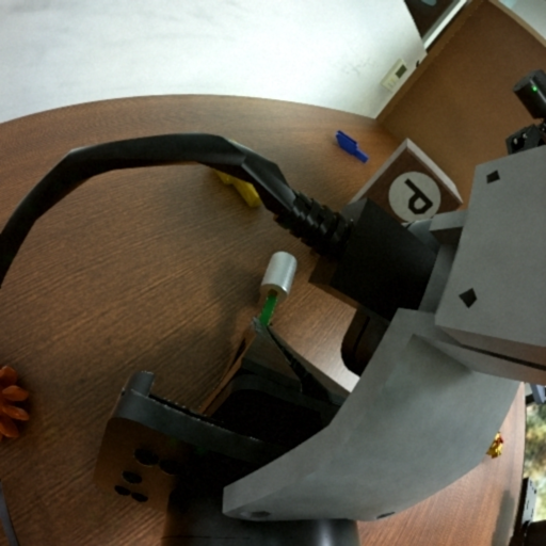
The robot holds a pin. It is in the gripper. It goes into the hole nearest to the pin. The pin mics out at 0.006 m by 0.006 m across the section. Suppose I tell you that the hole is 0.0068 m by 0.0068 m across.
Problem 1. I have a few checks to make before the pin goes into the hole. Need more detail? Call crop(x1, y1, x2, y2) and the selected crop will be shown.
crop(220, 260, 330, 370)
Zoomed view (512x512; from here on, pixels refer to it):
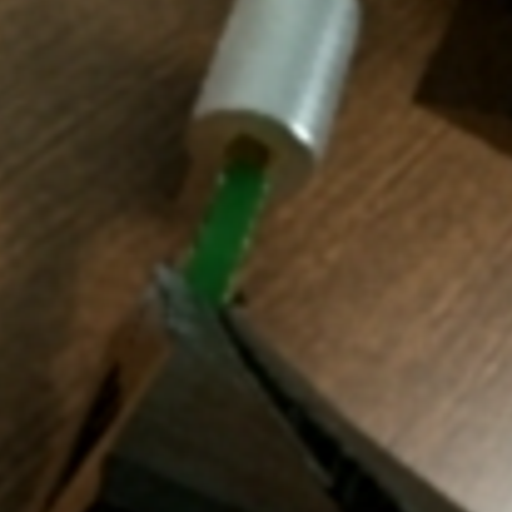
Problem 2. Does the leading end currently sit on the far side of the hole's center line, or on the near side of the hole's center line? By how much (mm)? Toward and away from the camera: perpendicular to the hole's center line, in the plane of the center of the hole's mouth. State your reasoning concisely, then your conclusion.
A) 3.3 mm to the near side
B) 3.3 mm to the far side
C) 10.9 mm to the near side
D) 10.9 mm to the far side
Leading end at (247, 170), hole at (250, 154)
Gap along the axis ≈ 0.2 mm
Pushed straight in, it lands at (247, 169)
Its miss has a component of 15.0 px to the far side
Scale that way ≈ 4.61 px/mm
Offset = 15.0 / 4.61 = 3.3 mm
So: B
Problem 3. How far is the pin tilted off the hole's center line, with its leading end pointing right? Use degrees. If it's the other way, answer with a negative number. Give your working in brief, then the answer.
Leading end at (247, 170)
10 mm back along its center line: (224, 230)
If it were straight, that would be at (228, 227)
The difference has a component of 2.3 px left
At about 7.65 px/mm, that's 2.3 / 7.65 = 0.3 mm
Its tail end leans asin(0.3 / 10) = 2° that way, so its leading end points right
So: +2
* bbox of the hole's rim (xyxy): [217, 129, 284, 178]
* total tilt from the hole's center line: 5°
